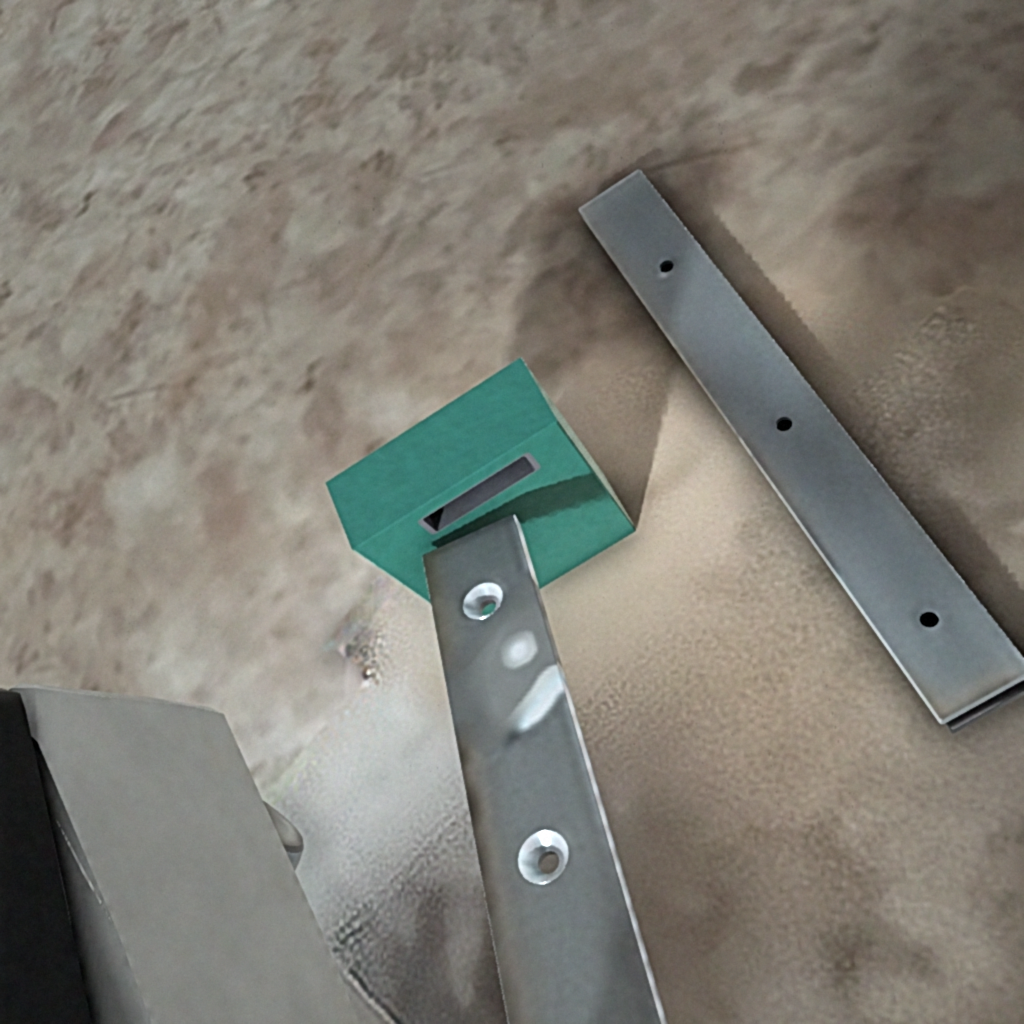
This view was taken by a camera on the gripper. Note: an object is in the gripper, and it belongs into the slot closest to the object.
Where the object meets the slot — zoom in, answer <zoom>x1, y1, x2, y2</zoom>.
<zoom>220, 350, 820, 950</zoom>
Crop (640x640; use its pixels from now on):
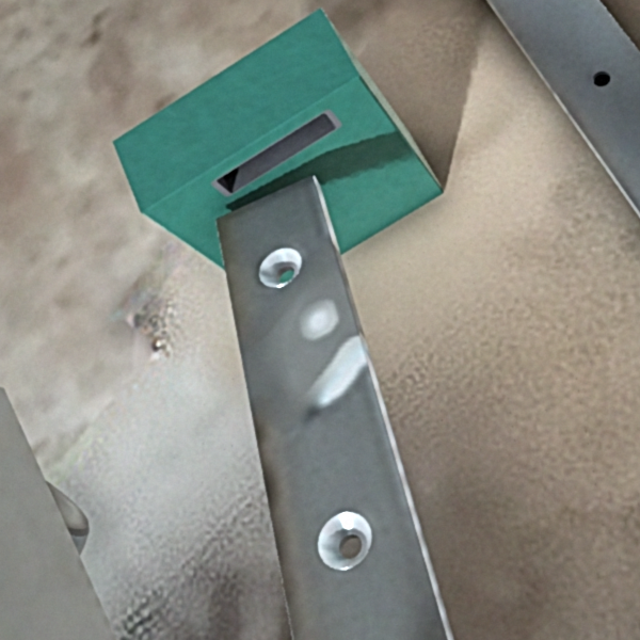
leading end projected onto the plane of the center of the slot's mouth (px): [259, 185]
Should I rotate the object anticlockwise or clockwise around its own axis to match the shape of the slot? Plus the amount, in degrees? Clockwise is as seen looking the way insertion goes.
4 degrees anticlockwise
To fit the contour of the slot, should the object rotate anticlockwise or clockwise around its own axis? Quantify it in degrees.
4 degrees anticlockwise
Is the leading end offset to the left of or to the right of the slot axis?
left
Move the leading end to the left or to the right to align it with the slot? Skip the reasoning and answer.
right
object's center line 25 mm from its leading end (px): [288, 288]
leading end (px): [267, 201]
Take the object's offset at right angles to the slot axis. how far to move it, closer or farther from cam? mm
closer, 8.5 mm
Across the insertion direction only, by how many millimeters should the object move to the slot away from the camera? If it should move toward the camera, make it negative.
-8.5 mm
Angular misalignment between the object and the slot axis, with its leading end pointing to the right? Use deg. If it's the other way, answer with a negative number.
+8
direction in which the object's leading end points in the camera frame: [-0.19, -0.67, 0.72]
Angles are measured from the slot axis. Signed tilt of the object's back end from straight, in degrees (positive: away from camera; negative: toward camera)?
-15°
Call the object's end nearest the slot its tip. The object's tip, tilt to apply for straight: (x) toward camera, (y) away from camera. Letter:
x
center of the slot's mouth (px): [276, 154]
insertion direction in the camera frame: [-0.39, -0.76, 0.51]
